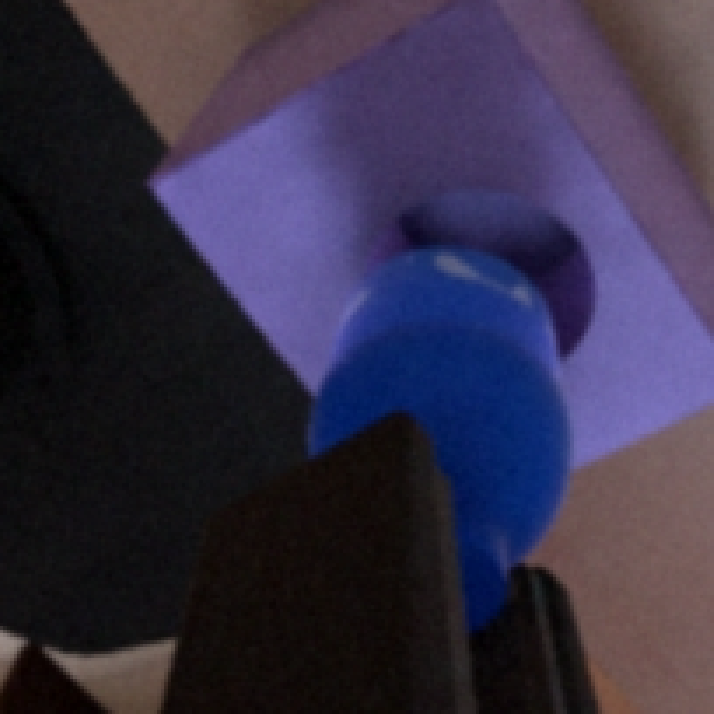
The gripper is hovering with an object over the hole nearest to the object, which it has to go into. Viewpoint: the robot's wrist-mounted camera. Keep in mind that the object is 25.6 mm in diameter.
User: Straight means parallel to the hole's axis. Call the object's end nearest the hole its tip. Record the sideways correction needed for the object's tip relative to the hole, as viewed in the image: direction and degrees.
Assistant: Right, 3.6°
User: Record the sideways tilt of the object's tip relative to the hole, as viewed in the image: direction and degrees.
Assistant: Left, 3.6°
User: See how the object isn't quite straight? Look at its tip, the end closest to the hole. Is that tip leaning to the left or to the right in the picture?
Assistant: Left
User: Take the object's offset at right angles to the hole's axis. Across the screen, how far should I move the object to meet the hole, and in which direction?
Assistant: 2.9 mm to the right
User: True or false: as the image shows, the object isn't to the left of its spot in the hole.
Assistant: False
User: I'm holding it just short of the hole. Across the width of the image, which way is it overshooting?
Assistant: To the left.
